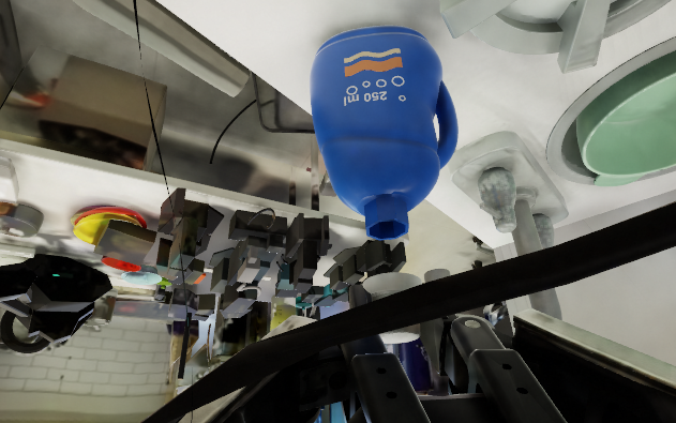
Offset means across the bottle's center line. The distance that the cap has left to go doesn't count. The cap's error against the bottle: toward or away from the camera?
Away
